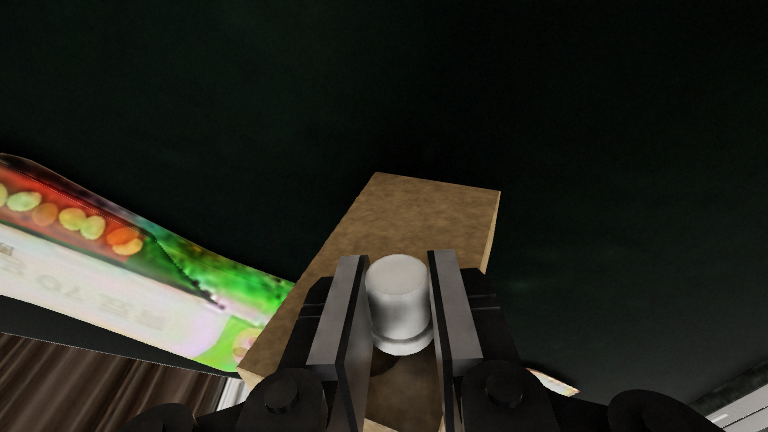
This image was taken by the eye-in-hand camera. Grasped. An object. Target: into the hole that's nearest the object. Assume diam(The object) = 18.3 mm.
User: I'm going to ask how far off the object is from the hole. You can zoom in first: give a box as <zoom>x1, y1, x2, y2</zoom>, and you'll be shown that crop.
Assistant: <zoom>230, 162, 500, 432</zoom>
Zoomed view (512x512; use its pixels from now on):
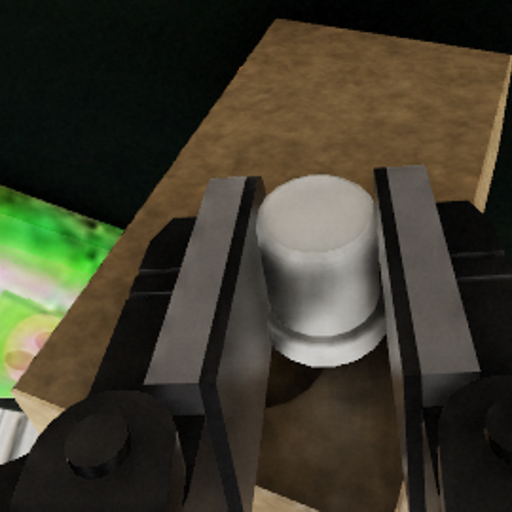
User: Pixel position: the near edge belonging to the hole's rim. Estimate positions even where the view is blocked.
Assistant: (267, 408)
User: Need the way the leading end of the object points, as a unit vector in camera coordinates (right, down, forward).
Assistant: [0.09, 0.81, 0.58]
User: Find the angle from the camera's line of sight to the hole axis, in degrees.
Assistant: 31 degrees
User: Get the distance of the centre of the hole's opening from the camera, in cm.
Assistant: 10.3 cm
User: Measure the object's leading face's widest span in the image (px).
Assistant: 132 px
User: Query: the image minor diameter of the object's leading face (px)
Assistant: 109 px
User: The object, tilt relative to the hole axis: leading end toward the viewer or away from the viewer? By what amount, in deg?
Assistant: Toward, 5 degrees
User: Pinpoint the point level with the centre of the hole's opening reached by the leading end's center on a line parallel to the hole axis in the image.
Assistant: (326, 324)
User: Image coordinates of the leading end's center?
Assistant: (325, 309)
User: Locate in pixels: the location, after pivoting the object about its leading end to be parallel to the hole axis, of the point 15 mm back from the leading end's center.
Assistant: (320, 242)
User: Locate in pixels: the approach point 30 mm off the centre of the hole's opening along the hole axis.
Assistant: (233, 198)
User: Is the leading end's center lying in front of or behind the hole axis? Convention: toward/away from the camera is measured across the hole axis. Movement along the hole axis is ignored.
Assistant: Behind
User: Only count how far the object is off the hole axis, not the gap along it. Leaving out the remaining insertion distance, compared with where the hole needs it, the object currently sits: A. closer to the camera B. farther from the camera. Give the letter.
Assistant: B
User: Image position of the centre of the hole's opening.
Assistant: (261, 339)
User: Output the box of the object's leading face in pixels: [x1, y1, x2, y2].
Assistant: [260, 259, 391, 368]
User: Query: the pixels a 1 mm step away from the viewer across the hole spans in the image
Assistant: 6.4
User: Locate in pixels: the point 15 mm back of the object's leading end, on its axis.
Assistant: (318, 234)
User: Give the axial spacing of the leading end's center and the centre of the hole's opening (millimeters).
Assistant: 3.7 mm
